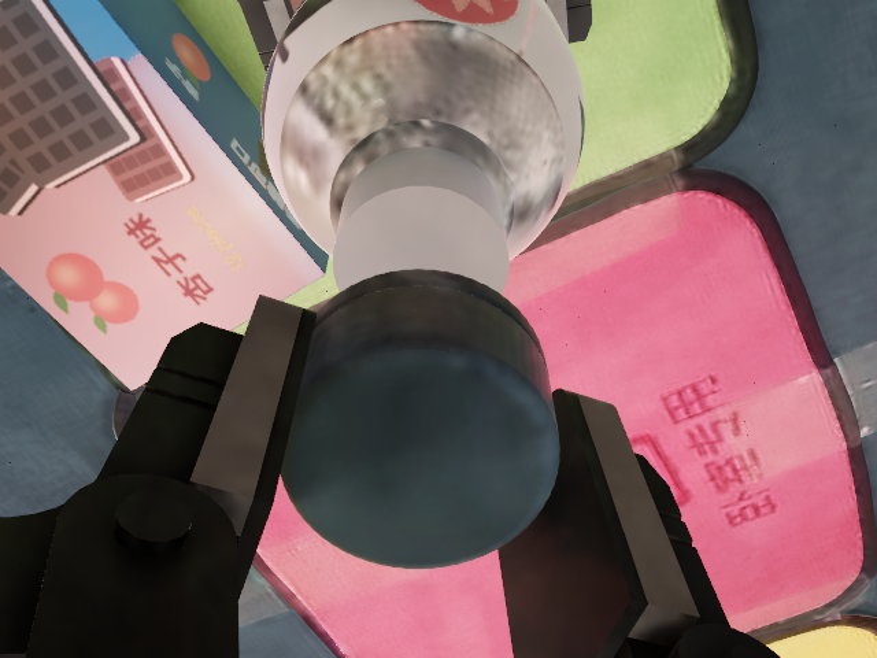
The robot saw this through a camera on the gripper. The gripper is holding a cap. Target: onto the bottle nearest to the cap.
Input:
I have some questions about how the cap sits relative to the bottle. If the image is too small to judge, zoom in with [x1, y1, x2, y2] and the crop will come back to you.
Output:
[130, 0, 640, 510]
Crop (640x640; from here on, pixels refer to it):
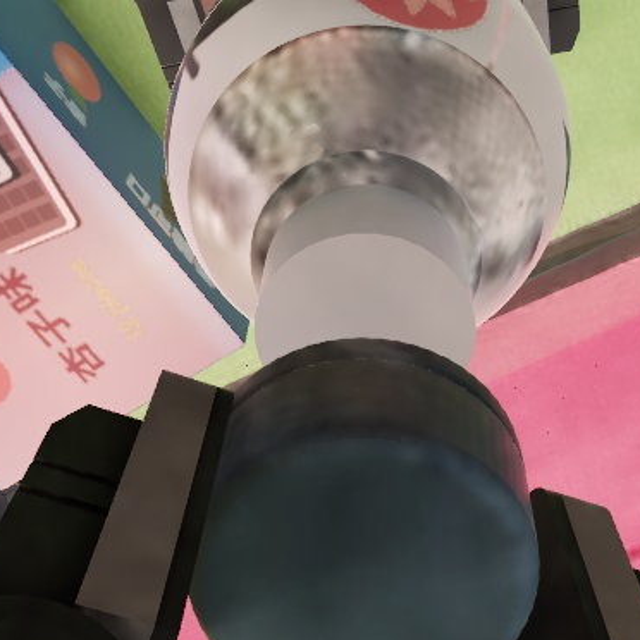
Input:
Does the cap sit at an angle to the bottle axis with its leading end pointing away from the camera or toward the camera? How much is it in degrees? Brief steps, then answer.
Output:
Leading end at [362, 479]
10 mm back along its center line: [363, 538]
If it were straight, that would be at [361, 544]
The difference has a component of 5.9 px toward the camera
At about 8.48 px/mm, that's 5.9 / 8.48 = 0.7 mm
Its back end leans asin(0.7 / 10) = 4° that way, so its leading end points away from the camera
Final answer: Away, 4°
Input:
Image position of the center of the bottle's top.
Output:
[365, 335]
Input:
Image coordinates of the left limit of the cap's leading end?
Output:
[201, 478]
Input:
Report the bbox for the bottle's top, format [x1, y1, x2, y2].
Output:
[253, 232, 475, 427]
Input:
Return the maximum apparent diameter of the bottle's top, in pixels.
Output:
221 px
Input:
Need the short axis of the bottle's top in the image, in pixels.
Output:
194 px
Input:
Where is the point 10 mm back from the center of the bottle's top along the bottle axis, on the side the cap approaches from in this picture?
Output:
[364, 378]
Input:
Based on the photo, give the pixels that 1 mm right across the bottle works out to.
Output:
8.2
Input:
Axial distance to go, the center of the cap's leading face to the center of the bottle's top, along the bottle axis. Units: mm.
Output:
29.6 mm
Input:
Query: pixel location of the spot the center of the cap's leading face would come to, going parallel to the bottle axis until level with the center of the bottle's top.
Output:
[364, 335]
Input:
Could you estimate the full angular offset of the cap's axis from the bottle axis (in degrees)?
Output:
4°
